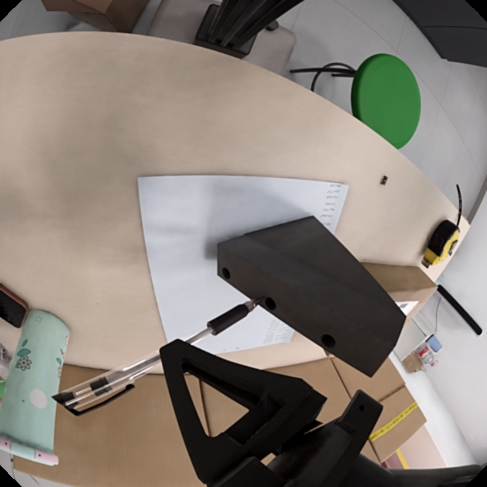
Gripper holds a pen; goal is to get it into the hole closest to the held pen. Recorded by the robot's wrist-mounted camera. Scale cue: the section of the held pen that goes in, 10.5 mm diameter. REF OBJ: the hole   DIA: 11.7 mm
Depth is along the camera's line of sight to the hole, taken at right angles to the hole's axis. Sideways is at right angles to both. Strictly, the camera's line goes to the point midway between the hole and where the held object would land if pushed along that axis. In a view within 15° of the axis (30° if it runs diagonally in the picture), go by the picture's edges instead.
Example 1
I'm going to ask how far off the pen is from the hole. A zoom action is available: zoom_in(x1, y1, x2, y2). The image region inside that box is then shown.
zoom_in(220, 230, 320, 330)
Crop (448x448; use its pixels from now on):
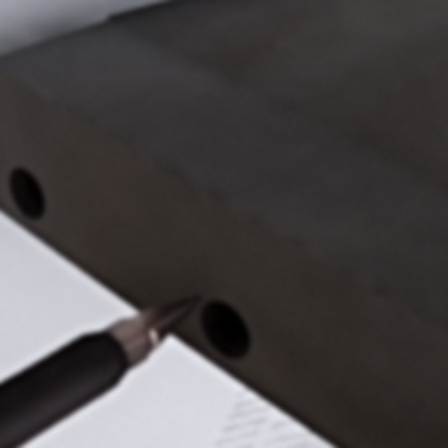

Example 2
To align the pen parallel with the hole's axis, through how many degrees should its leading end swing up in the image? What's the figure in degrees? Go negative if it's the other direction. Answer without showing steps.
-1

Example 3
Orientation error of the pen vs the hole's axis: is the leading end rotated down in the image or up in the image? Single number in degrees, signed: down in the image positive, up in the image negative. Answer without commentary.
-1

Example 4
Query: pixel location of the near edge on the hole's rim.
(243, 319)

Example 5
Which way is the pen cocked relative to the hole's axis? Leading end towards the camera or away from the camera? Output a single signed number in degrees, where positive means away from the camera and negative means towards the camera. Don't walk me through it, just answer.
0

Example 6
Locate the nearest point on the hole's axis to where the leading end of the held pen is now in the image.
(223, 331)

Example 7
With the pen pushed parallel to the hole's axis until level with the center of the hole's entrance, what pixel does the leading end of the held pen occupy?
(201, 295)

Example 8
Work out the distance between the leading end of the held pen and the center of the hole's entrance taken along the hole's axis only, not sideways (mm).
0.4

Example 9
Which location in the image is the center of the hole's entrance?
(225, 330)

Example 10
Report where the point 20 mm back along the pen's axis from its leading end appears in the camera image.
(119, 348)

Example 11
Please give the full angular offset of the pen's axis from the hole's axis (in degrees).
1
